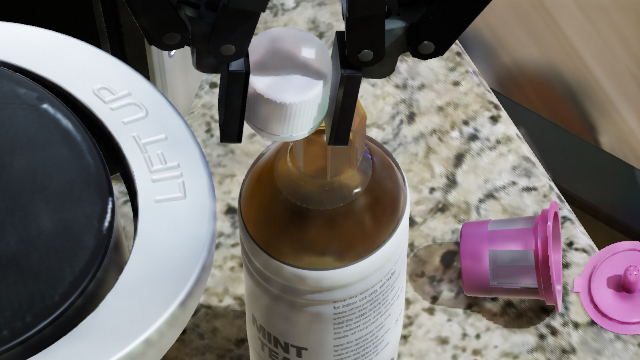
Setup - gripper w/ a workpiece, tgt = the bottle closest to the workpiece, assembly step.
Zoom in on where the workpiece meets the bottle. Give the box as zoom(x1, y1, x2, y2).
zoom(140, 0, 420, 280)
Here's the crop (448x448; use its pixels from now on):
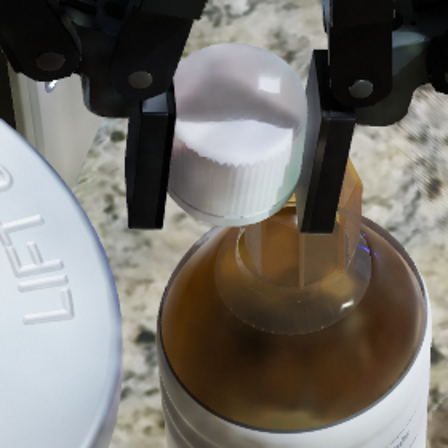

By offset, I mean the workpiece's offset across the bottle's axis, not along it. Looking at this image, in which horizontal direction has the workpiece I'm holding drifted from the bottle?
To the left.

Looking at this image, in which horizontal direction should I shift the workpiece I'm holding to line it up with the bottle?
To the right.

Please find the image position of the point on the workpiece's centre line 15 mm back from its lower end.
(232, 126)

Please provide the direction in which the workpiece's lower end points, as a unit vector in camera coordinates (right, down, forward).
[-0.06, 0.49, 0.87]

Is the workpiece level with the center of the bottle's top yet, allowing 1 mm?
No

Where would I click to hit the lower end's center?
(229, 165)

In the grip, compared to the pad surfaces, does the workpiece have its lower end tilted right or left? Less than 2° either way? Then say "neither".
Right

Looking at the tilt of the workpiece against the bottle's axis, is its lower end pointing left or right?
Left

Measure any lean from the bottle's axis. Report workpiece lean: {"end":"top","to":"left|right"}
{"end":"top","to":"right"}

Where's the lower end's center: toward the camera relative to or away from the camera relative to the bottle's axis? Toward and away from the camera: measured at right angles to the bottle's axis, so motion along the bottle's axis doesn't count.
Toward

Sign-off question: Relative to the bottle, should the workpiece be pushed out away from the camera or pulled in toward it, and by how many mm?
Out away from the camera, 2.6 mm

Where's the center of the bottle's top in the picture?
(303, 182)

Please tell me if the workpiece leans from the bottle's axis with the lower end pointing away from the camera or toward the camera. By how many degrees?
5° away

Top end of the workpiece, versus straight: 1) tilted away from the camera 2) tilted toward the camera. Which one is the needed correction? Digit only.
1

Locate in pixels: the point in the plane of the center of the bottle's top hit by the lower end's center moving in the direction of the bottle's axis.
(230, 193)
